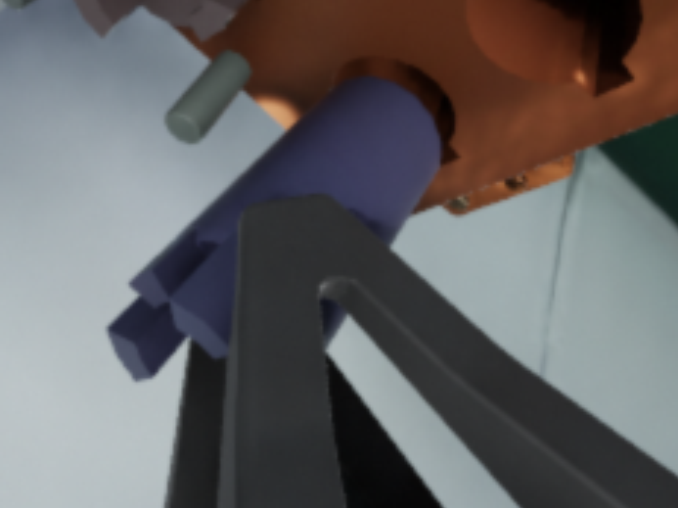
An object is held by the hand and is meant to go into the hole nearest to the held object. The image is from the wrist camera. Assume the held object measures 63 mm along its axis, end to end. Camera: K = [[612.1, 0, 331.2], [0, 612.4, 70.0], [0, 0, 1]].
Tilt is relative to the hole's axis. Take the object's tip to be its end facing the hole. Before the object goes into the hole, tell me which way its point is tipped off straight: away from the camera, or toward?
Away
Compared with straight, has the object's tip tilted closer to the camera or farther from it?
Farther from the camera.
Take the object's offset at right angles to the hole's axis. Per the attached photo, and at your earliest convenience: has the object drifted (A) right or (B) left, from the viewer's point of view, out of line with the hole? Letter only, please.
B
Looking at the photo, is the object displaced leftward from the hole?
Yes
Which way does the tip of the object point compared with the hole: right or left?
Right
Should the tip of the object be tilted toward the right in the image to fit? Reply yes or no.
no
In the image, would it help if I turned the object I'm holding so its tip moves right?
No
